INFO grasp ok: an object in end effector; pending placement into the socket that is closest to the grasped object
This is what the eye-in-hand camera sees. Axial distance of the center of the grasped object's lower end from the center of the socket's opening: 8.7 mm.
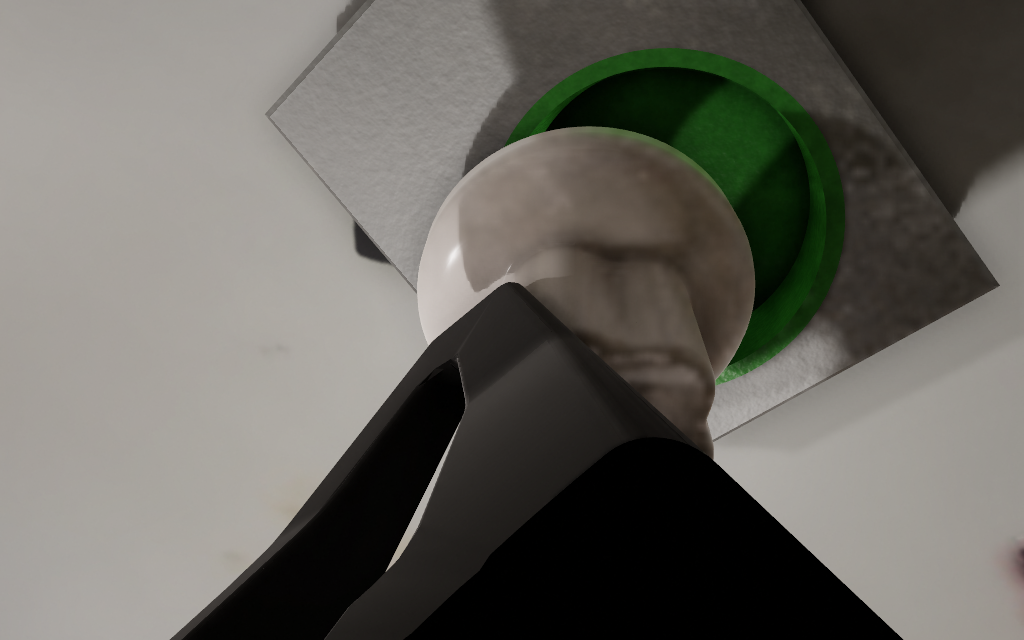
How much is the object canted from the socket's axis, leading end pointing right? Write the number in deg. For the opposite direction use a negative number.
-14
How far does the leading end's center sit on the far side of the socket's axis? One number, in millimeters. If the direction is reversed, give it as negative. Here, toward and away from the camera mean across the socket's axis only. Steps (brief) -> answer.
Leading end at (581, 282), socket at (653, 236)
Gap along the axis ≈ 8.7 mm
Pushed straight in, it lands at (589, 266)
Its miss has a component of 50.3 px away from the camera
Scale that way ≈ 5.86 px/mm
Offset = 50.3 / 5.86 = 8.6 mm
=> 8.6
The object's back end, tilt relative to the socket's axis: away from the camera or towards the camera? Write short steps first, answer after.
Leading end at (581, 282)
10 mm back along its center line: (584, 316)
If it were straight, that would be at (571, 304)
The difference has a component of 8.0 px away from the camera
At about 6.4 px/mm, that's 8.0 / 6.4 = 1.2 mm
Its back end leans asin(1.2 / 10) = 7° that way, so its leading end points towards the camera
=> Away
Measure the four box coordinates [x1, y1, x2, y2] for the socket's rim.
[500, 67, 826, 379]
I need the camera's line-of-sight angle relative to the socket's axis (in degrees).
15°
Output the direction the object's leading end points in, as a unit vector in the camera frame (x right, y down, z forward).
[0.03, -0.54, 0.84]
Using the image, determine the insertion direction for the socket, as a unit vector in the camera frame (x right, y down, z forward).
[0.24, -0.36, 0.90]
